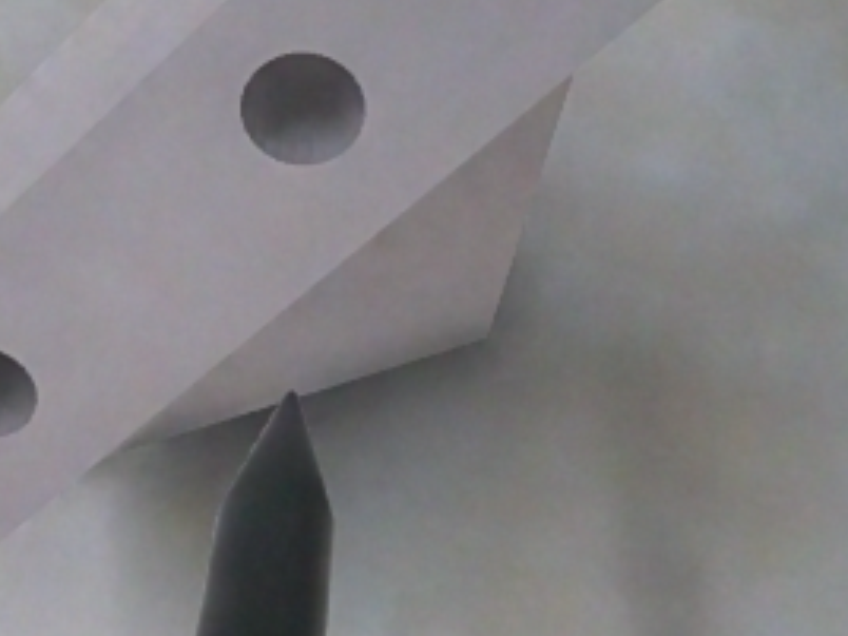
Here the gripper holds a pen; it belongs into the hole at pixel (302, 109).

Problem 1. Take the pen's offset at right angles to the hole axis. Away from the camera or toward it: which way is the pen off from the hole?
away
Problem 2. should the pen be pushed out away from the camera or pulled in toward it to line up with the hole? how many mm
pulled in toward the camera, 18 mm
